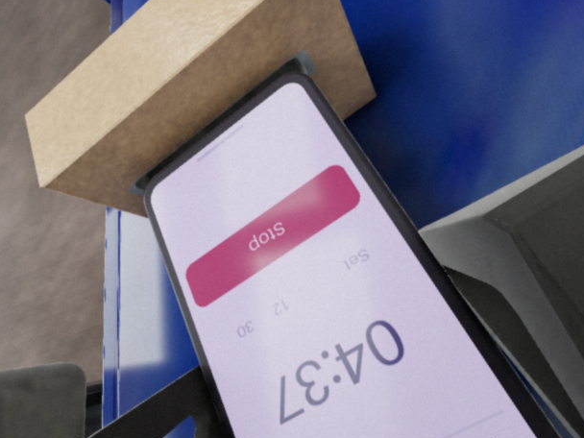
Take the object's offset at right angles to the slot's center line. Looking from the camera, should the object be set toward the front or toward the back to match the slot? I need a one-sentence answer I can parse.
It should be set toward the back.
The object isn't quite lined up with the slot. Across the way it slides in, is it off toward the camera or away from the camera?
toward
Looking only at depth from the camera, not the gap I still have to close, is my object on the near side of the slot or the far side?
It's on the near side.
